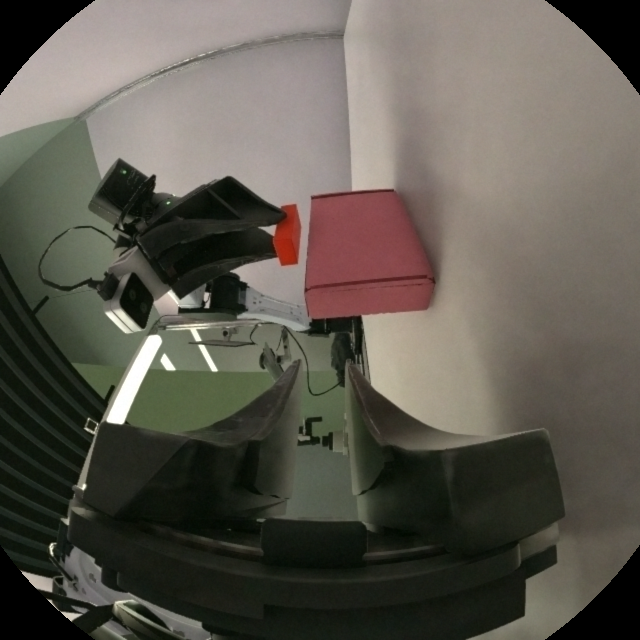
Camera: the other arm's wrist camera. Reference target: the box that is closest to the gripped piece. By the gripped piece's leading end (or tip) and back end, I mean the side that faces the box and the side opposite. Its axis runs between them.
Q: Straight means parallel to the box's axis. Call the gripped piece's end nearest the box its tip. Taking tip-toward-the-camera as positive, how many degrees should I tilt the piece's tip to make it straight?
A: -2 degrees
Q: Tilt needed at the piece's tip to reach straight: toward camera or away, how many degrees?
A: Away, 2°
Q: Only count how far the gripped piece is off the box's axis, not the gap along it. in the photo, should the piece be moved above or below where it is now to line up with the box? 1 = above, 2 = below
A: 2
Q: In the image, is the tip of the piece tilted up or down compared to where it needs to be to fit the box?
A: up
